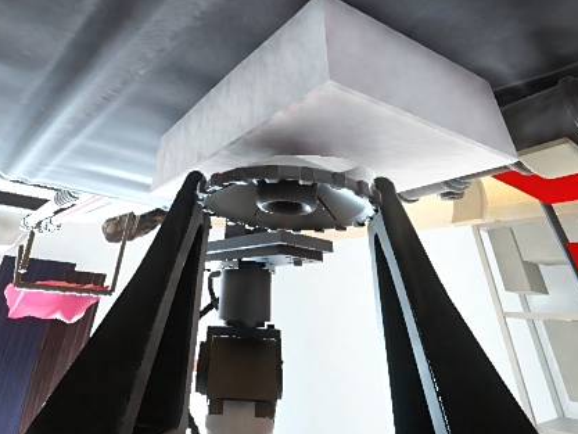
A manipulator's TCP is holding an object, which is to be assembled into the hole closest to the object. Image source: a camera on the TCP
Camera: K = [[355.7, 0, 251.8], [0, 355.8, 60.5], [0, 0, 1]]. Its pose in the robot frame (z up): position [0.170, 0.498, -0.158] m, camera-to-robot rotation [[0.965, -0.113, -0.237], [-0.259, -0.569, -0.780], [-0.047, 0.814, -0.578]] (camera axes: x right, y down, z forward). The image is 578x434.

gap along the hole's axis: 1 mm

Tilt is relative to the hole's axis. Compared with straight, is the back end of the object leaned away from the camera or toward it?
Toward the camera

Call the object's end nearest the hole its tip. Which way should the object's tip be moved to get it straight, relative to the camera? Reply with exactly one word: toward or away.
toward
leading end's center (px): (287, 161)
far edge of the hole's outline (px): (307, 196)

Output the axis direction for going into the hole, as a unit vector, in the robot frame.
[0.00, 0.00, -1.00]

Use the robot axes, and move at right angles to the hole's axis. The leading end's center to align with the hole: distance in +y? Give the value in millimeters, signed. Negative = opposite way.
-22
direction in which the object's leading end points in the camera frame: [0.07, -0.79, 0.61]

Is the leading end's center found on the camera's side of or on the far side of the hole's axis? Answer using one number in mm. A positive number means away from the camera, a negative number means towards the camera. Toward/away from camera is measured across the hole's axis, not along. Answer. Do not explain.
-21

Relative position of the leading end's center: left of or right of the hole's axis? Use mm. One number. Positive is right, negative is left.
-7

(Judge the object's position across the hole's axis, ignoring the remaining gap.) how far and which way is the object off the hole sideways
7 mm left
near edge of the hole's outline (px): (308, 155)
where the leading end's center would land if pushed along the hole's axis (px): (286, 158)

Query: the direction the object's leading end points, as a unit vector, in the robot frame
[0.01, -0.04, -1.00]

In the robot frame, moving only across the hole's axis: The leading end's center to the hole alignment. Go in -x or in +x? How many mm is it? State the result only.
+x, 4 mm
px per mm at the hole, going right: 2.8
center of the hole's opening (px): (307, 179)
